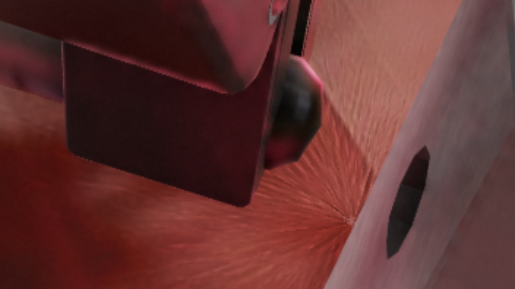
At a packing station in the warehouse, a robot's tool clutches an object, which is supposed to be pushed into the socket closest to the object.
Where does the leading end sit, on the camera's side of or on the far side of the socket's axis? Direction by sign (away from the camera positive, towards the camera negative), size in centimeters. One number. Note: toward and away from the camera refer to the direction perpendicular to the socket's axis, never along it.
-0.60
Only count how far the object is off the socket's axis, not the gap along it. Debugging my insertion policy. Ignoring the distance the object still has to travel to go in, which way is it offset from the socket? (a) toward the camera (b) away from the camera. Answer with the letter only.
a
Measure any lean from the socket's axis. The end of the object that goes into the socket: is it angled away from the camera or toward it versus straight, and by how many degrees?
Toward the camera, 13°
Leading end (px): [321, 125]
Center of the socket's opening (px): [406, 202]
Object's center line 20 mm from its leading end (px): [153, 72]
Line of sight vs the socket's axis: 78°
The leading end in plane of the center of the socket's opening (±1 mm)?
No
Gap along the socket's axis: 1.34 cm
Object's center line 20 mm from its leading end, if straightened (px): [149, 68]
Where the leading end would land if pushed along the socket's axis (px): [432, 163]
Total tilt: 13°
